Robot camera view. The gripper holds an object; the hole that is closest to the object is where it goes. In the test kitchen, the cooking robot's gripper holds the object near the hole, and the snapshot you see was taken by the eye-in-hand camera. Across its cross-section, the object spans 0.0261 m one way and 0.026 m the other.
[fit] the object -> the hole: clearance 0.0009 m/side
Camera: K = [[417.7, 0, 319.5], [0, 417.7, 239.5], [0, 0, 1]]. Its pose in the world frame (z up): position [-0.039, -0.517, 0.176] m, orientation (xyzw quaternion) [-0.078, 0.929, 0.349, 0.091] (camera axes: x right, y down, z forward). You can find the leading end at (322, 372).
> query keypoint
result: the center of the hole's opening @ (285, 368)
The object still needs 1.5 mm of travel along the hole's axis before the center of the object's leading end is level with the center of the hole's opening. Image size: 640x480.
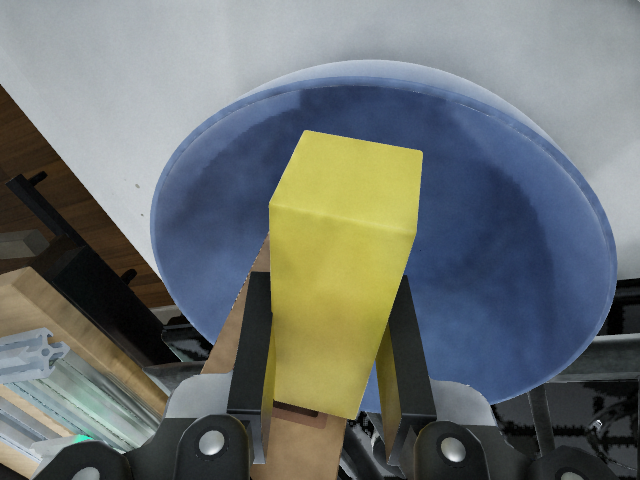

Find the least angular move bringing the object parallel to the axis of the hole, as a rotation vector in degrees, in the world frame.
[4, 0, 0]
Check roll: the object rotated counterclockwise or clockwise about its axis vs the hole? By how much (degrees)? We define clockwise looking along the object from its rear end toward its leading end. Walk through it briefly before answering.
Across its leading end, its midline runs from (284, 363) to (361, 381)
Matched to the hole, that would run from (284, 363) to (361, 381)
So it's rolled about 0°
Answer: 0°
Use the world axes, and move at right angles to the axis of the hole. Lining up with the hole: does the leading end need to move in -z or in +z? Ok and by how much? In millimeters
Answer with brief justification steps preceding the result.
Move right ≈ -12.3 mm, along [-0.99, 0.00, -0.16]
Move away from the camera ≈ 1.2 mm, along [0.16, 0.00, -0.99]
z: -12.3 × -0.16 + 1.2 × -0.99 = 0.8 mm
Answer: +z, 0.8 mm
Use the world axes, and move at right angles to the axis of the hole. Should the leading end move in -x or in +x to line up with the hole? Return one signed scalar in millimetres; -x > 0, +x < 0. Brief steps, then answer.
Move right ≈ -12.3 mm, along [-0.99, 0.00, -0.16]
Move away from the camera ≈ 1.2 mm, along [0.16, 0.00, -0.99]
x: -12.3 × -0.99 + 1.2 × 0.16 = 12.4 mm
Answer: -12.4
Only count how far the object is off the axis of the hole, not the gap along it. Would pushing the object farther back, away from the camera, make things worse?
No
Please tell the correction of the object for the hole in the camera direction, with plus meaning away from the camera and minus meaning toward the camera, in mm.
+1.2 mm
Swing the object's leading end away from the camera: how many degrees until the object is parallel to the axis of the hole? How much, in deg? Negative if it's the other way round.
-4
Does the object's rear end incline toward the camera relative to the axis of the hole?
yes
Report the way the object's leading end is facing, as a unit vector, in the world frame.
[0.00, 1.00, -0.07]
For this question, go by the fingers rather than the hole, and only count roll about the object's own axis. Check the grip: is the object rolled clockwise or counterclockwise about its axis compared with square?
clockwise
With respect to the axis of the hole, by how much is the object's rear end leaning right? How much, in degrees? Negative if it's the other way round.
0
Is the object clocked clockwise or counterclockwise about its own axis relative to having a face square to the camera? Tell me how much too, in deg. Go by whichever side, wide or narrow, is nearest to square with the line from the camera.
clockwise, 4°
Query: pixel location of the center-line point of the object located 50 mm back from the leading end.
(337, 275)
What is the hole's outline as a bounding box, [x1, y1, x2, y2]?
[230, 325, 334, 418]
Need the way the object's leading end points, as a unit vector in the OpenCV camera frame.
[-0.07, 0.70, 0.71]
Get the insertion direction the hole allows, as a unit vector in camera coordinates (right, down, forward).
[-0.08, 0.74, 0.66]
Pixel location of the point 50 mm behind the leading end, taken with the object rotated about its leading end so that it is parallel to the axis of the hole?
(339, 265)
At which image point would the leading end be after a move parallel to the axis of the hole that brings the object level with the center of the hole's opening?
(322, 374)
